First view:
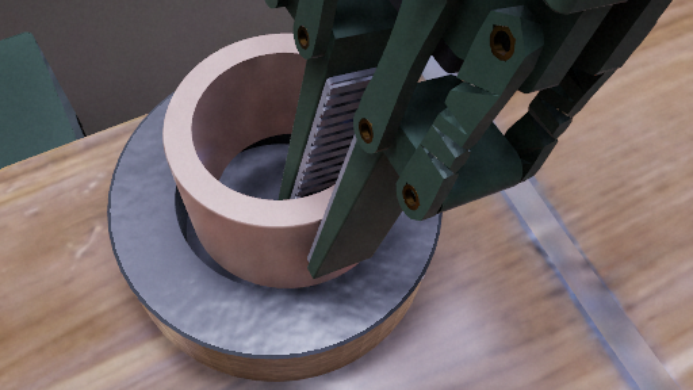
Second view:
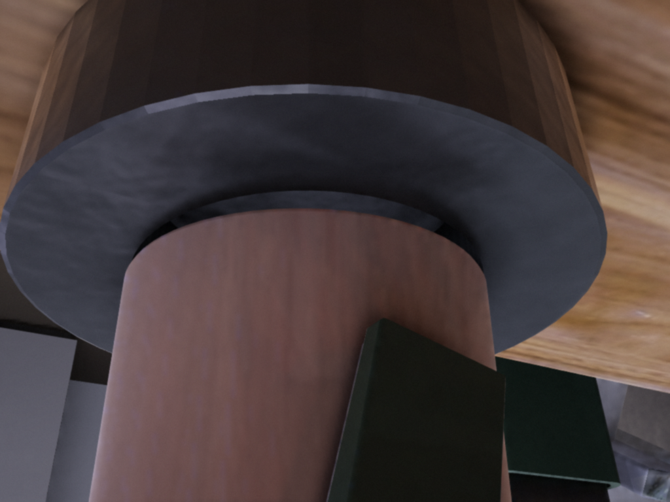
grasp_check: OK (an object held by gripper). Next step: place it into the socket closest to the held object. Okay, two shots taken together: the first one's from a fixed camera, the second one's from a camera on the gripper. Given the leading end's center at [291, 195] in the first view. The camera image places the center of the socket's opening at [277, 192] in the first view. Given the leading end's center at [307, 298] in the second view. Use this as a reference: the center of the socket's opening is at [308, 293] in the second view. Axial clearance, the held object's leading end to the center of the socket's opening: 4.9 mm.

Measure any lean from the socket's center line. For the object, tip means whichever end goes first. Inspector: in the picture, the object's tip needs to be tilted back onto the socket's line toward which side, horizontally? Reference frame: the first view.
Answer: Left
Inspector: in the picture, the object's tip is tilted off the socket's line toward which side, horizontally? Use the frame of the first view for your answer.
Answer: Right
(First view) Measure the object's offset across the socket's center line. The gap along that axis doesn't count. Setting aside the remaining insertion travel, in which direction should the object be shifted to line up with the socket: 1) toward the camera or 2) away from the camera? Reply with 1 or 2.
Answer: 2
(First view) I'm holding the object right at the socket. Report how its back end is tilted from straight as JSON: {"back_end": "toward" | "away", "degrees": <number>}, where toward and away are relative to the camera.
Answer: {"back_end": "away", "degrees": 3.0}
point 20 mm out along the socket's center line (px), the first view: [275, 168]
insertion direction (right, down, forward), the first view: [-0.05, 0.45, 0.89]
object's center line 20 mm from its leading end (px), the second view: [305, 385]
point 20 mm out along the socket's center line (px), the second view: [307, 373]
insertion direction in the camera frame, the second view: [-0.02, -0.86, 0.52]
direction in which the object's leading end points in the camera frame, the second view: [0.00, -0.89, 0.46]
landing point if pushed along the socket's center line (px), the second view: [307, 279]
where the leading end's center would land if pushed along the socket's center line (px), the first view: [291, 201]
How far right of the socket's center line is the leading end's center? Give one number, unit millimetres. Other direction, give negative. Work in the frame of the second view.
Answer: -0.3
